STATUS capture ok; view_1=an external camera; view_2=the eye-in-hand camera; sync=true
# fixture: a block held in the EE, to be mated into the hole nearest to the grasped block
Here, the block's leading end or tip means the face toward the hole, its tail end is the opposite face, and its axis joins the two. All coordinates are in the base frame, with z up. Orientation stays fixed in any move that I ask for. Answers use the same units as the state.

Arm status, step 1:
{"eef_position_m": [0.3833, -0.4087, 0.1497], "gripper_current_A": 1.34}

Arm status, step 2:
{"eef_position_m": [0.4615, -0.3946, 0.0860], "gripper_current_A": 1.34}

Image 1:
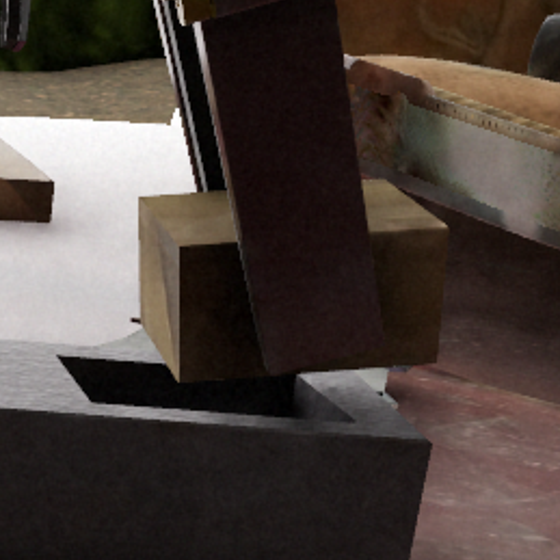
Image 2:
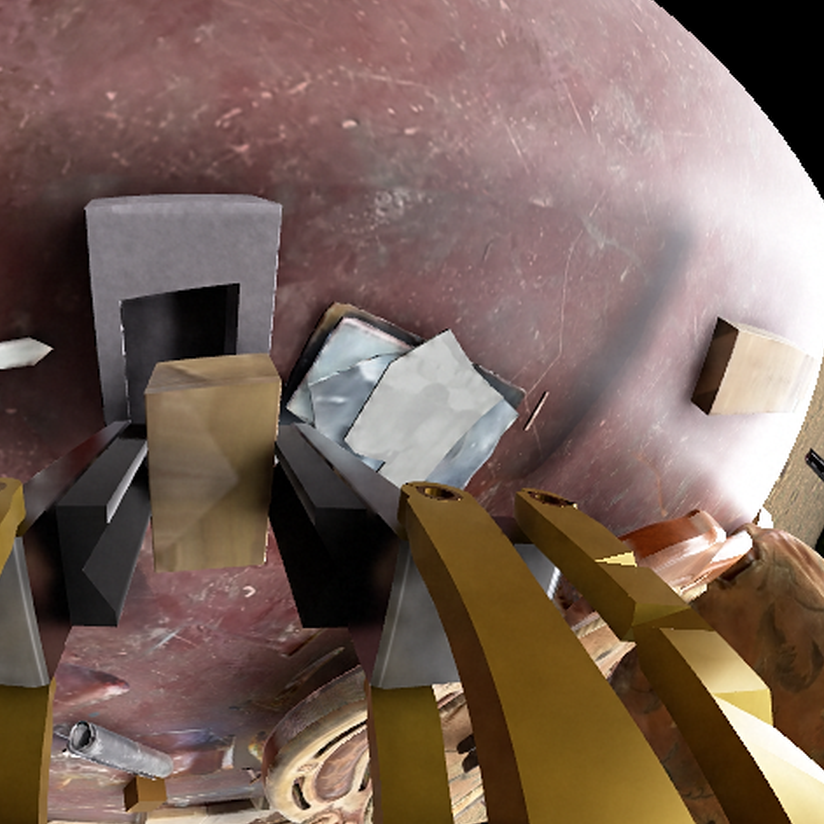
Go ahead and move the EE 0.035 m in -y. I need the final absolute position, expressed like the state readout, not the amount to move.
[0.4615, -0.4296, 0.0860]
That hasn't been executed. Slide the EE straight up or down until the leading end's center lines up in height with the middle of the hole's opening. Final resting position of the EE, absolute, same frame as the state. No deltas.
[0.4615, -0.3946, 0.0773]
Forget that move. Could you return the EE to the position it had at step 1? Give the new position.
[0.3833, -0.4087, 0.1497]
